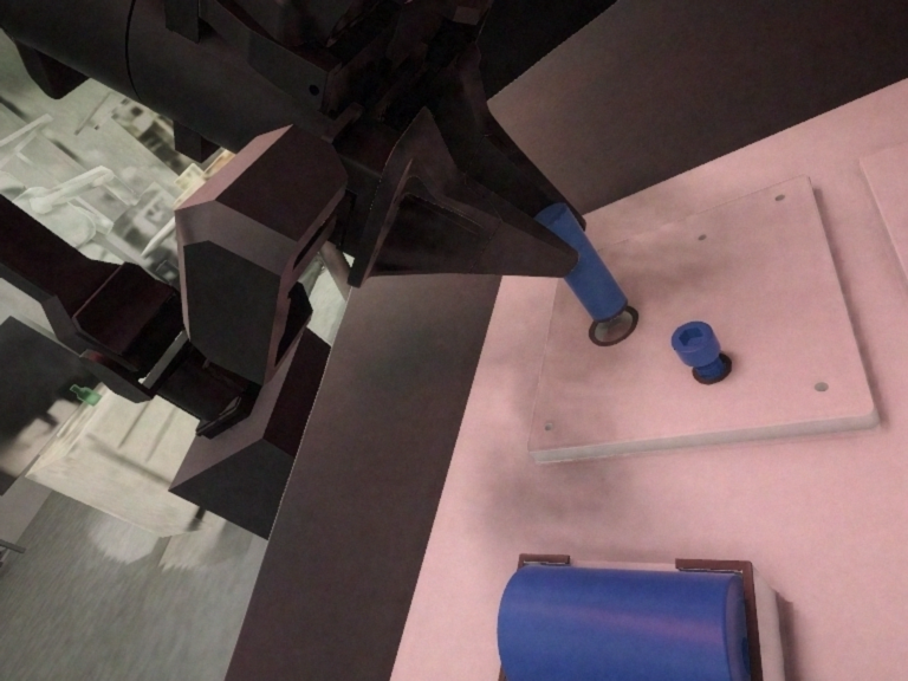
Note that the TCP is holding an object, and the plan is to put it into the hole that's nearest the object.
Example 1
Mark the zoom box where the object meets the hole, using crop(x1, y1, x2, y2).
crop(510, 180, 720, 390)
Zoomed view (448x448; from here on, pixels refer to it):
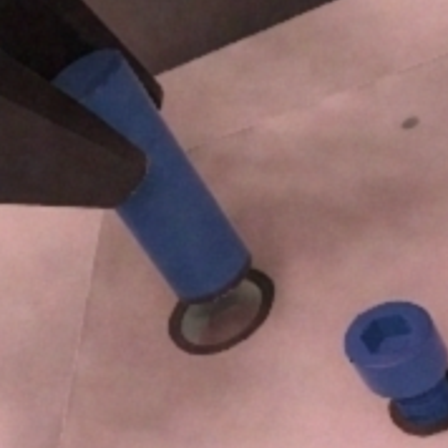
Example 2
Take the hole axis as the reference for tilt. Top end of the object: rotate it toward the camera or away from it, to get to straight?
Toward
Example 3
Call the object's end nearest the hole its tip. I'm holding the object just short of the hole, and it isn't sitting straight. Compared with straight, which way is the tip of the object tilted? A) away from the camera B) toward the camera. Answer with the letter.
B
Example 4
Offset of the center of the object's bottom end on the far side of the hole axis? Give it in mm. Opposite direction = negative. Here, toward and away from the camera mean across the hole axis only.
-0.8
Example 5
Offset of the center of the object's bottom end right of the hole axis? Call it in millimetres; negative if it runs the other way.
+3.0
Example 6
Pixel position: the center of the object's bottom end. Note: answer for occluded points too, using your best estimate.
(213, 275)
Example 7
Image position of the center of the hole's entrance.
(219, 310)
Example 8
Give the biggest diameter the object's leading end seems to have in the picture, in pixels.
87
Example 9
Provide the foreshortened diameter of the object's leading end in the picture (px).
49
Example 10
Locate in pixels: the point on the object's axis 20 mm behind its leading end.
(163, 200)
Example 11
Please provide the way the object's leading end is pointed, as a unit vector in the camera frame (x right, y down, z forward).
[0.60, 0.65, 0.46]
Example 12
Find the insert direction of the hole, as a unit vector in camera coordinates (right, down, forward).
[0.61, 0.60, 0.52]
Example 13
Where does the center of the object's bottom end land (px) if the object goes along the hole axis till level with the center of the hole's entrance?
(234, 304)
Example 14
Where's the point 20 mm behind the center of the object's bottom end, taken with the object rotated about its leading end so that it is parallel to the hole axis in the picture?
(163, 205)
